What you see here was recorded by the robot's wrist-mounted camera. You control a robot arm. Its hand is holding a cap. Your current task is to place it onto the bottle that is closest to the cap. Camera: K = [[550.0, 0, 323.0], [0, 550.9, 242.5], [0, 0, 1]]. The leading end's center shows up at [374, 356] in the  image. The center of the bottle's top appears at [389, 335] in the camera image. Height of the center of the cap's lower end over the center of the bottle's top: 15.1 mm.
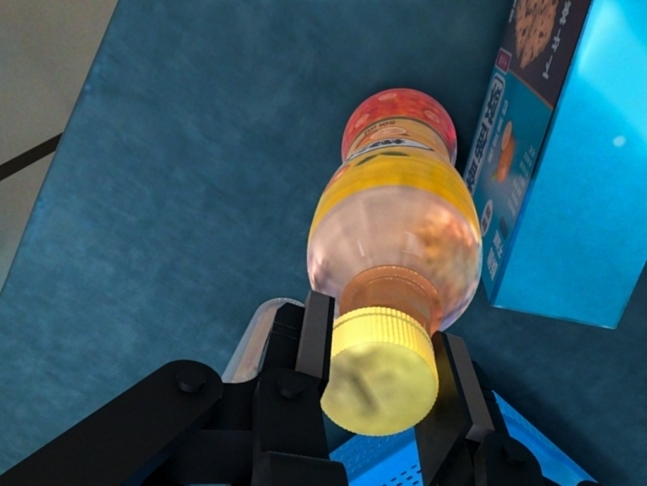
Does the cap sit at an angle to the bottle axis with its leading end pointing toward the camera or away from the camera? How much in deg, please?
Away, 1 deg
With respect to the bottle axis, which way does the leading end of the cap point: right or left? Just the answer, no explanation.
Left
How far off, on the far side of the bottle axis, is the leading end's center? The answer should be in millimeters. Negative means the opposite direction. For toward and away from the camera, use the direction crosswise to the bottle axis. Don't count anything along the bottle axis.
-3.6
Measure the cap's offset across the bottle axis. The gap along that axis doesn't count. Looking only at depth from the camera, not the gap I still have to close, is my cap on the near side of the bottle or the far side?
It's on the near side.
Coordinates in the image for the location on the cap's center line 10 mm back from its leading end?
[376, 381]
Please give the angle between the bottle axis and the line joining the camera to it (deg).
35 deg
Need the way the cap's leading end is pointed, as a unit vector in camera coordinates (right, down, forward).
[0.03, -0.41, 0.91]
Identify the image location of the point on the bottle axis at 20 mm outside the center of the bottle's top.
[388, 380]
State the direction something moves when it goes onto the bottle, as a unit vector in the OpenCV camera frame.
[0.12, -0.43, 0.89]
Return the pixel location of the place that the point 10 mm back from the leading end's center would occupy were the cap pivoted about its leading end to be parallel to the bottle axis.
[373, 381]
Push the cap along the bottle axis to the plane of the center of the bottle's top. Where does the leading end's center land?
[376, 323]
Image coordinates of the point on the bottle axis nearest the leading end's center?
[388, 368]
